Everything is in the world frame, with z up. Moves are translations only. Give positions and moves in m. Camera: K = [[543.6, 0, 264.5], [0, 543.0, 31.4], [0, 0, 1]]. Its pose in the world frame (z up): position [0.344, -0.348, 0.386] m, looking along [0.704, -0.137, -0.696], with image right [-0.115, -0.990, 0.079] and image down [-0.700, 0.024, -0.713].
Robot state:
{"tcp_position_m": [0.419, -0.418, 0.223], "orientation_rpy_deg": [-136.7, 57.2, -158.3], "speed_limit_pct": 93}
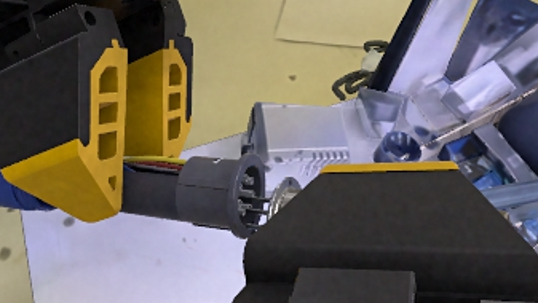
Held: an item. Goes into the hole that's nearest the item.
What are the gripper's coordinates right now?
[0.419, -0.418, 0.223]
